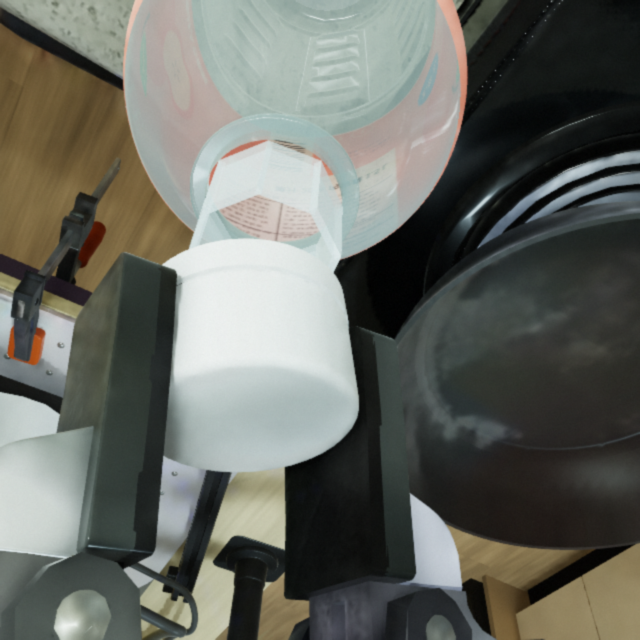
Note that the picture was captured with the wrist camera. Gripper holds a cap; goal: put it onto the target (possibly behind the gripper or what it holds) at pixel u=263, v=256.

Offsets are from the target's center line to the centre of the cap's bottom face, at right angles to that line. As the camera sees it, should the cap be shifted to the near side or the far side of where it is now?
the near side
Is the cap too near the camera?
No
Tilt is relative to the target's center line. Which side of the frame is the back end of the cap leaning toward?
Right
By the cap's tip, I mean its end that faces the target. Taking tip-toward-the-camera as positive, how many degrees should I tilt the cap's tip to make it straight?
-10 degrees
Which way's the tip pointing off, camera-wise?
Toward the camera.
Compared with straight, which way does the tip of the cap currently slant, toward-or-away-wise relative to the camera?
Toward the camera
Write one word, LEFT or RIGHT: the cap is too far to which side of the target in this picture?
LEFT
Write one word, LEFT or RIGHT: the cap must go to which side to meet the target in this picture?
RIGHT
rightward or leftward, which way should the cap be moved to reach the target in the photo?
rightward
